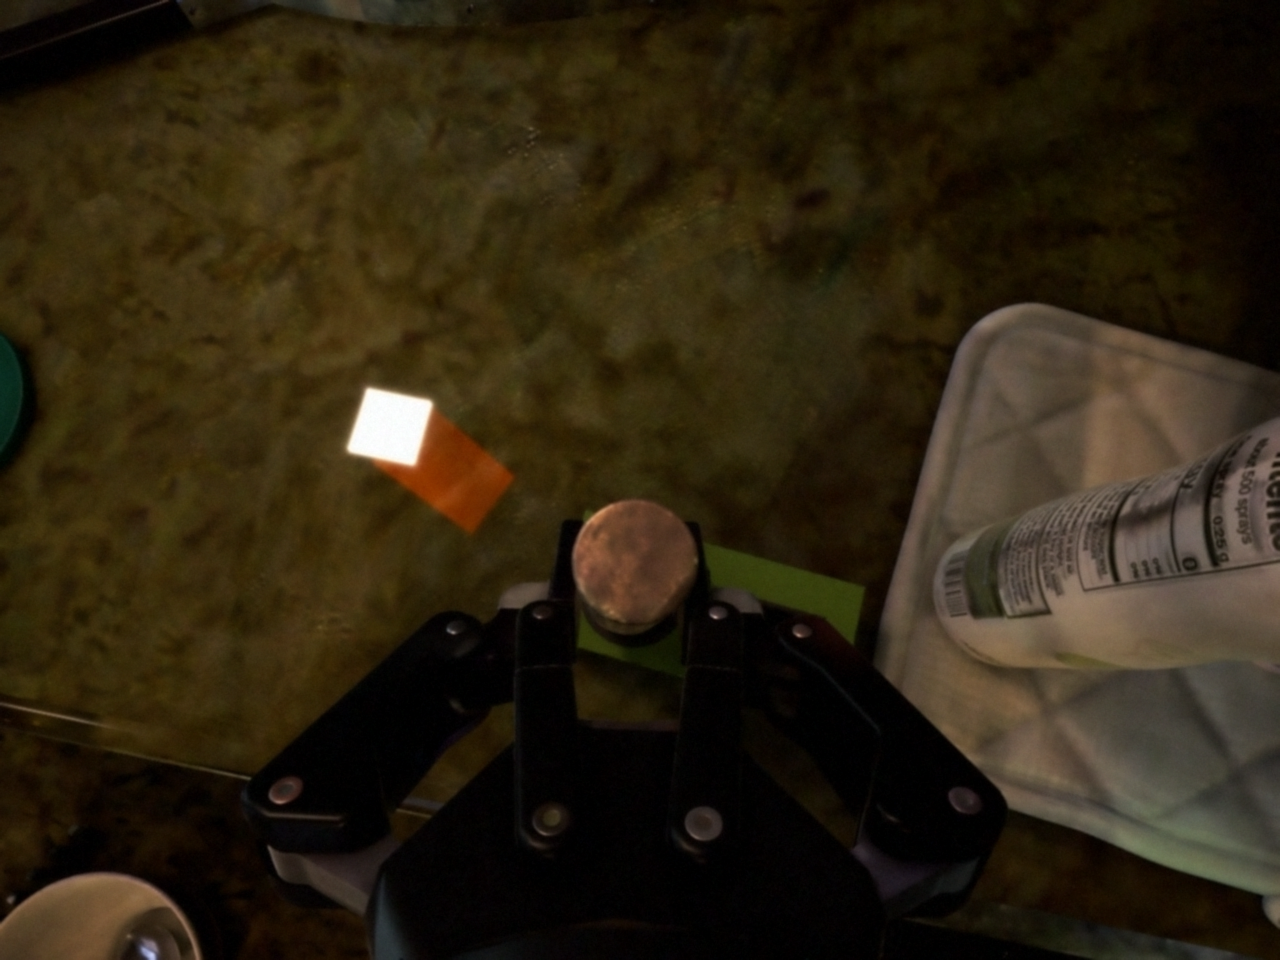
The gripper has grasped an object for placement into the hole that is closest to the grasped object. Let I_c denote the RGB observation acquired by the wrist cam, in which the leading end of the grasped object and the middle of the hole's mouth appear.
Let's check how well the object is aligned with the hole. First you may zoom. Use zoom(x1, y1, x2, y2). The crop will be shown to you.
zoom(530, 470, 720, 660)
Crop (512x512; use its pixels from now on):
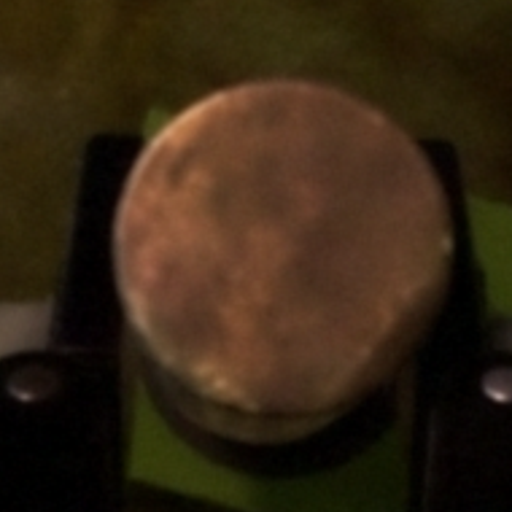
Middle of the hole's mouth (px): [280, 328]
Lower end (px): [264, 322]
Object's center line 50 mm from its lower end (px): [273, 278]
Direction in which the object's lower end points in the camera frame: [-0.03, 0.23, 0.97]
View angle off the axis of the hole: 4°
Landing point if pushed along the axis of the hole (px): [264, 324]
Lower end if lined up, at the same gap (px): [280, 326]
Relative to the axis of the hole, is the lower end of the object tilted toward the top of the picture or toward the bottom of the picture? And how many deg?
0°
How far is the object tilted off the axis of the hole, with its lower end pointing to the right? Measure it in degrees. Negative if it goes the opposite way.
-1
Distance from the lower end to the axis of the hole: 2.1 mm
